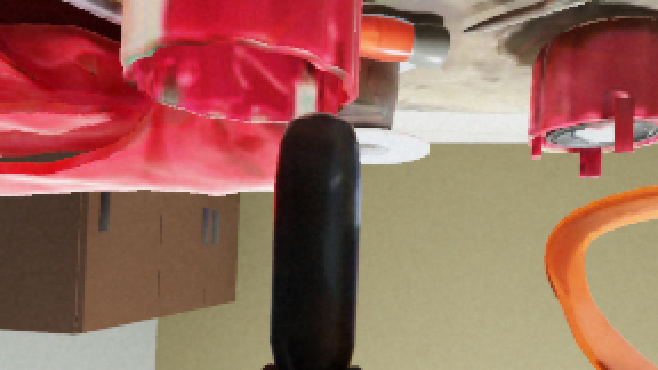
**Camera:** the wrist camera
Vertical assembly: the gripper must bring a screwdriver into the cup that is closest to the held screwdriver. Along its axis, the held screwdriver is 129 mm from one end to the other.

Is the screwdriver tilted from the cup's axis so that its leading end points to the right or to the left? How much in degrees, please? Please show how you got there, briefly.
Leading end at (320, 118)
50 mm back along its center line: (314, 327)
If it were straight, that would be at (312, 326)
The difference has a component of 1.8 px to the right
At about 4.19 px/mm, that's 1.8 / 4.19 = 0.4 mm
Its rear end leans asin(0.4 / 50) = 0° that way
Answer: 0°

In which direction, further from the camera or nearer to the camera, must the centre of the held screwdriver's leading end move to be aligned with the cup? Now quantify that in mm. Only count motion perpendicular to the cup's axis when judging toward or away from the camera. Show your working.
Leading end at (320, 118), cup at (244, 90)
Gap along the axis ≈ 2.8 mm
Pushed straight in, it lands at (321, 106)
Its miss has a component of 9.8 px further from the camera
Scale that way ≈ 1.46 px/mm
Offset = 9.8 / 1.46 = 6.7 mm
Answer: 6.7 mm nearer

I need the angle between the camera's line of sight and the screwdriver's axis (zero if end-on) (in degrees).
73

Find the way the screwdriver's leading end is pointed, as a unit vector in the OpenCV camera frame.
[0.03, -1.00, 0.02]

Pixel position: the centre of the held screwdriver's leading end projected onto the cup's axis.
(243, 103)
